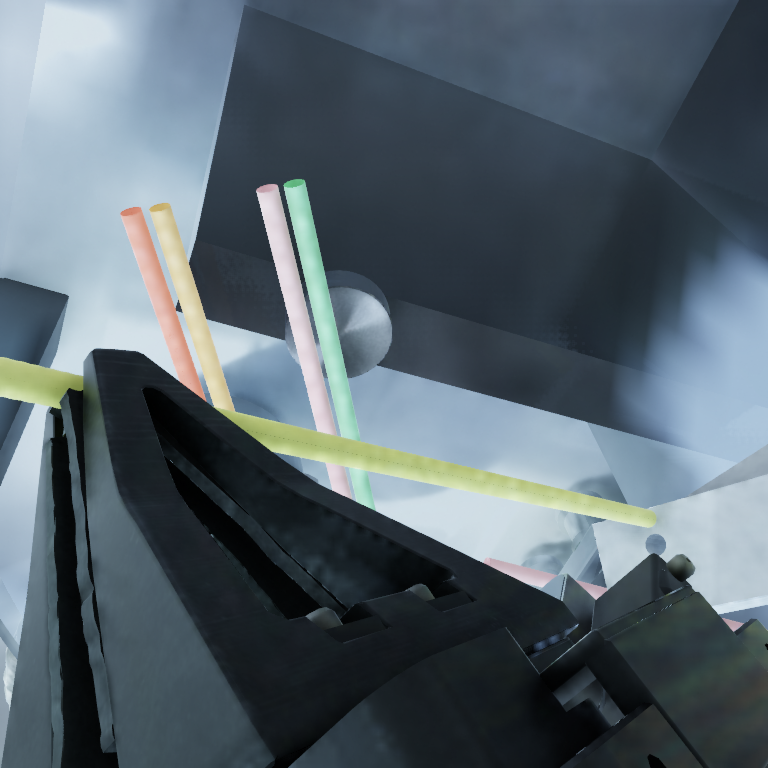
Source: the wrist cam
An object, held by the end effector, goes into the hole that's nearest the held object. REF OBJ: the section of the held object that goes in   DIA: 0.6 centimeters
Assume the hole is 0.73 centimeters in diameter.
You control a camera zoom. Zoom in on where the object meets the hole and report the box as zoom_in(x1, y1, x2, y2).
zoom_in(580, 450, 710, 580)
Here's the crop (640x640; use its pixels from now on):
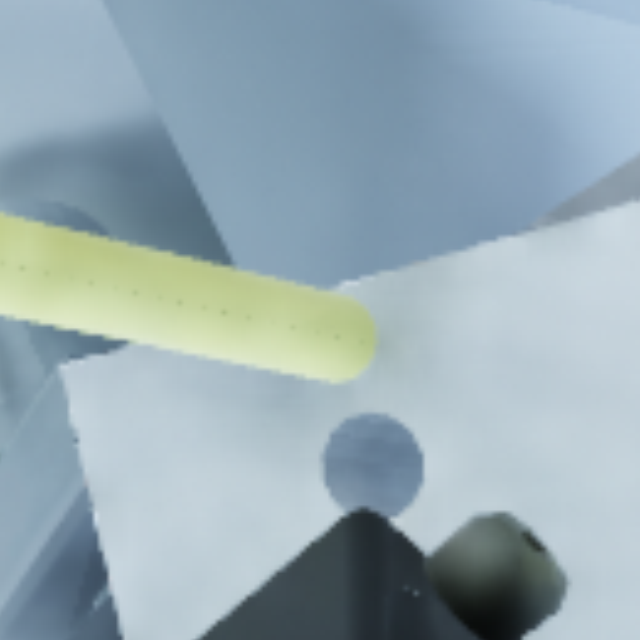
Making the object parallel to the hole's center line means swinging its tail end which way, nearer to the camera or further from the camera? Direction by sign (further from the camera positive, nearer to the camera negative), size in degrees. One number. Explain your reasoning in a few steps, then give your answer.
If it were straight, the object would be seen about 25° from end-on
It's seen about 26° from end-on
Its tail end leans 26 - 25 = 1° further from the camera, so its leading end points nearer to the camera
Answer: -1
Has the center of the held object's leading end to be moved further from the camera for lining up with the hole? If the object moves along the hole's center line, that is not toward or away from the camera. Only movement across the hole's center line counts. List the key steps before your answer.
Leading end at (335, 337), hole at (372, 466)
Gap along the axis ≈ 4.4 mm
Pushed straight in, it lands at (363, 342)
Its miss has a component of 23.3 px further from the camera
Scale that way ≈ 14.19 px/mm
Offset = 23.3 / 14.19 = 1.6 mm
Answer: no
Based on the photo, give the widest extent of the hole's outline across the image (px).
110
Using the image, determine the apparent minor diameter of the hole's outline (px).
101
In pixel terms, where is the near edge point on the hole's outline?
(424, 475)
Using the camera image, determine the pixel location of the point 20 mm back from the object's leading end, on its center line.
(194, 307)
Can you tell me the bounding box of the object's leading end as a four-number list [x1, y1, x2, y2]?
[293, 293, 376, 382]
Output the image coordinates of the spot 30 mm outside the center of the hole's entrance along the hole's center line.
(162, 439)
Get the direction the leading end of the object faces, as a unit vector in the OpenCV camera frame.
[0.67, 0.21, 0.71]
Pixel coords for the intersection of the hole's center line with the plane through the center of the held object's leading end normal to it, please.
(344, 463)
